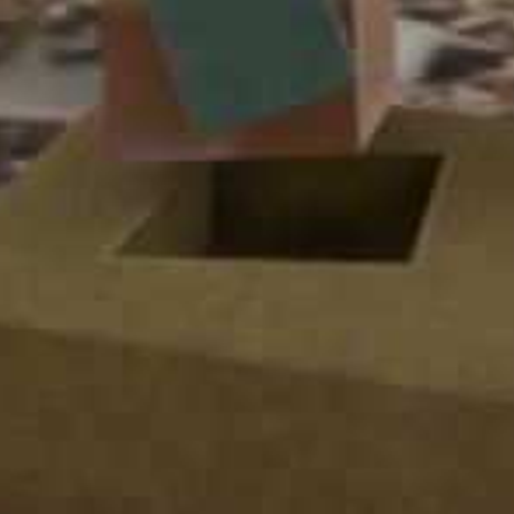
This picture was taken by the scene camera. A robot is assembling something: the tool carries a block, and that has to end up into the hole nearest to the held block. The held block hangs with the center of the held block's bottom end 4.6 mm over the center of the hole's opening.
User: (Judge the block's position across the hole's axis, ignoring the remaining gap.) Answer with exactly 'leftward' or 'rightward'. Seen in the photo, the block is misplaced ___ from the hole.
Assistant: leftward
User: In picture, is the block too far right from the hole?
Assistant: No
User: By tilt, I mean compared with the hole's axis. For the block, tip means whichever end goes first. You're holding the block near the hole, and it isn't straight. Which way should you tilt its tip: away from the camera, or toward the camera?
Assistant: away
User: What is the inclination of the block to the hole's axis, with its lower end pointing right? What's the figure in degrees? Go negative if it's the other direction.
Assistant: 3
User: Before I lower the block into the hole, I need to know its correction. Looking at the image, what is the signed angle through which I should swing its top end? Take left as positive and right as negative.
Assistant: -3°
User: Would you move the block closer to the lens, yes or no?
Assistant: Yes
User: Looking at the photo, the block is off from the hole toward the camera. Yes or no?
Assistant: No
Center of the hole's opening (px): (292, 200)
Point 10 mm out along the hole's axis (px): (293, 133)
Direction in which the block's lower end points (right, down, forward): [0.04, 1.00, 0.08]
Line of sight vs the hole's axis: 67 deg
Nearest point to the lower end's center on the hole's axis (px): (293, 170)
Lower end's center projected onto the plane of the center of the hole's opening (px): (262, 154)
